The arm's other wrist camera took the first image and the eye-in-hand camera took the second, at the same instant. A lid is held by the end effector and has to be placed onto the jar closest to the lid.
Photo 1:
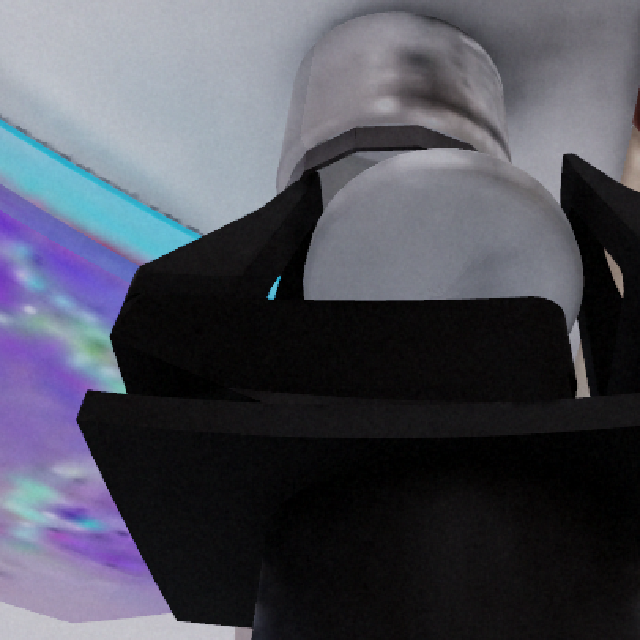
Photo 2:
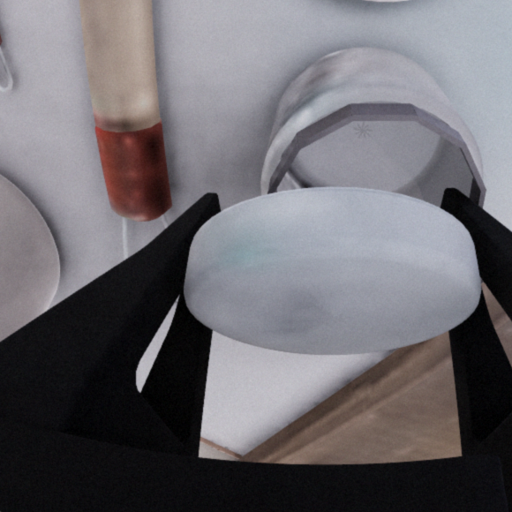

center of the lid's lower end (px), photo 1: x=443, y=272
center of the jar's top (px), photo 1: x=394, y=226
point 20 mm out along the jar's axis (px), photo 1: x=392, y=291
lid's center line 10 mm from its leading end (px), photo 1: x=443, y=295
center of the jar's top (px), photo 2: x=378, y=216
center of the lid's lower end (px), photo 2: x=332, y=271
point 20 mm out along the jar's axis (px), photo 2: x=388, y=272
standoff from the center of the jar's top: 16.8 mm
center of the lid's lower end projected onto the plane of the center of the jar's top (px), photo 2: x=331, y=225
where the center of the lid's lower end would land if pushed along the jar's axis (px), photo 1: x=441, y=218

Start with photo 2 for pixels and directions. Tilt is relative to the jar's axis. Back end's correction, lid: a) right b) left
a

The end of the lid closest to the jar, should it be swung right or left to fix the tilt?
It should be swung left.

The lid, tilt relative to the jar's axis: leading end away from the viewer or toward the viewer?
toward

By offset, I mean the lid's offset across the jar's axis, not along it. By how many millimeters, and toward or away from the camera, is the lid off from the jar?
1.1 mm away from the camera.

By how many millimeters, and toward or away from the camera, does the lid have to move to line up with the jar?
1.1 mm toward the camera.

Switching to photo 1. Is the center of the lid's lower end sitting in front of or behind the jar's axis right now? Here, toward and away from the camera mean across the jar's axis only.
in front
